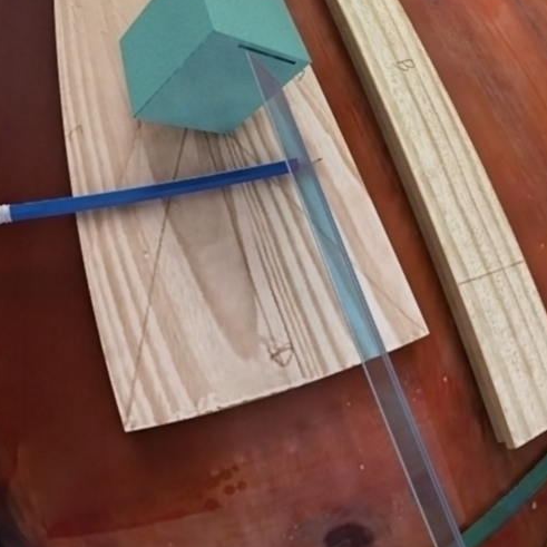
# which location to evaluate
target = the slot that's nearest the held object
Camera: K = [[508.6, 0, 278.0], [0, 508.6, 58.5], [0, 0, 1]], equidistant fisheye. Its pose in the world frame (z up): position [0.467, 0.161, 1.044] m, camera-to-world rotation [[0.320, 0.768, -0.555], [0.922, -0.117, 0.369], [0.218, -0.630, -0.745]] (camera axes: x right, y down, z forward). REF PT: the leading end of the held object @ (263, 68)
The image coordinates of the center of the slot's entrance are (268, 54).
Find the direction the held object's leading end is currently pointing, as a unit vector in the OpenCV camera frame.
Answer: [-0.31, -0.77, 0.56]
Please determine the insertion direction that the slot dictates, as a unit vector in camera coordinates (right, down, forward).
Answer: [-0.32, -0.77, 0.56]
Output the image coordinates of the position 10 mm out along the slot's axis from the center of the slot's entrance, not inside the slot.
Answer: (276, 73)
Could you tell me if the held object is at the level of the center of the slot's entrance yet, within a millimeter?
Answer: No
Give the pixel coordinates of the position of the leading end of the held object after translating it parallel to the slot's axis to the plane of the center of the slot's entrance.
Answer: (261, 61)
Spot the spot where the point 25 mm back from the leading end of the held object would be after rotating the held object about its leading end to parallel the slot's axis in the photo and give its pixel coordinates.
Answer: (283, 117)
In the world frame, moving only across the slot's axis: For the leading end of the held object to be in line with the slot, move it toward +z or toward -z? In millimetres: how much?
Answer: 4 mm +z
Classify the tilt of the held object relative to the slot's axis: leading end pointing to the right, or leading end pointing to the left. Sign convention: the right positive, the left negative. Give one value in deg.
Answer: 0
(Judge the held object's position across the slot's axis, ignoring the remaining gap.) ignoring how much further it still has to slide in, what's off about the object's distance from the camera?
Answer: it's too far
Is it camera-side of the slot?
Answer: No.
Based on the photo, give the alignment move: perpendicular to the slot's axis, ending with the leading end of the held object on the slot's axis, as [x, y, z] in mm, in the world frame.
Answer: [0.0, 2.5, 3.7]
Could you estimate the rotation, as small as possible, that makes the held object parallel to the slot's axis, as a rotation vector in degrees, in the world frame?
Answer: [0, 0, 1]
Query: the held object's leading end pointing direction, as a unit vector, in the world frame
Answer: [-1.00, 0.01, 0.00]
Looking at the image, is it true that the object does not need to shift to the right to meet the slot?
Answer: No
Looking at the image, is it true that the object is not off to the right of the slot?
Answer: Yes
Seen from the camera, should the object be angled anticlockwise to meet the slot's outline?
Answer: Yes
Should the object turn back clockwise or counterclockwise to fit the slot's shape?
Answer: counterclockwise
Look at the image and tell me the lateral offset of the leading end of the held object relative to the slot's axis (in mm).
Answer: 4
